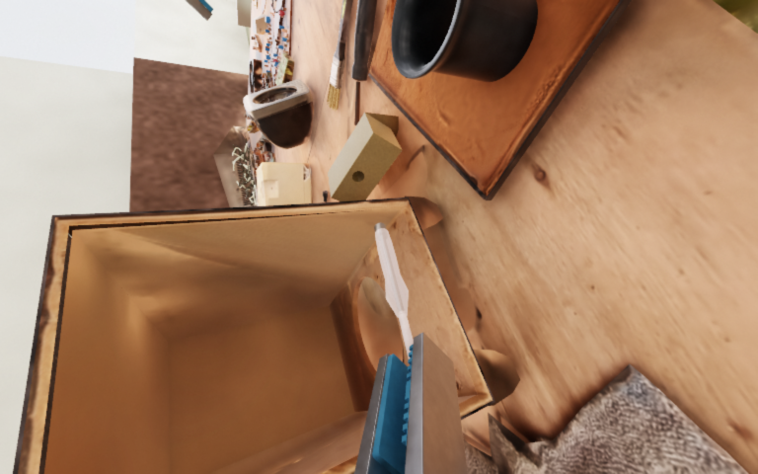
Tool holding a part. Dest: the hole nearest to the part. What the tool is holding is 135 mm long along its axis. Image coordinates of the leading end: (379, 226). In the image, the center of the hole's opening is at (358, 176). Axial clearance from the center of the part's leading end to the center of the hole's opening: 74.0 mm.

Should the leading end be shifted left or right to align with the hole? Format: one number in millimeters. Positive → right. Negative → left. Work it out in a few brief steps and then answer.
Leading end at (379, 226), hole at (358, 176)
Gap along the axis ≈ 74.0 mm
Pushed straight in, it lands at (364, 174)
Its miss has a component of 6.3 px right
Scale that way ≈ 1.09 px/mm
Offset = 6.3 / 1.09 = 5.8 mm
Answer: -5.8
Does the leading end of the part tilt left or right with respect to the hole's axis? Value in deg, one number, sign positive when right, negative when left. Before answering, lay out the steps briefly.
Leading end at (379, 226)
50 mm back along its center line: (393, 278)
If it were straight, that would be at (395, 279)
The difference has a component of 2.2 px left
At about 1.63 px/mm, that's 2.2 / 1.63 = 1.3 mm
Its rear end leans asin(1.3 / 50) = 1° that way, so its leading end points right
Answer: 1
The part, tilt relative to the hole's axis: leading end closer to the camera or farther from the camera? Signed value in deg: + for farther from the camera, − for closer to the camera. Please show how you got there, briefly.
If it were straight, the part would be seen about 42° from end-on
It's seen about 40° from end-on
Its rear end leans 42 - 40 = 2° closer to the camera, so its leading end points farther from the camera
Answer: 2
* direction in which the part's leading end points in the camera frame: [-0.16, -0.65, 0.74]
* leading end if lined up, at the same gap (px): (372, 228)
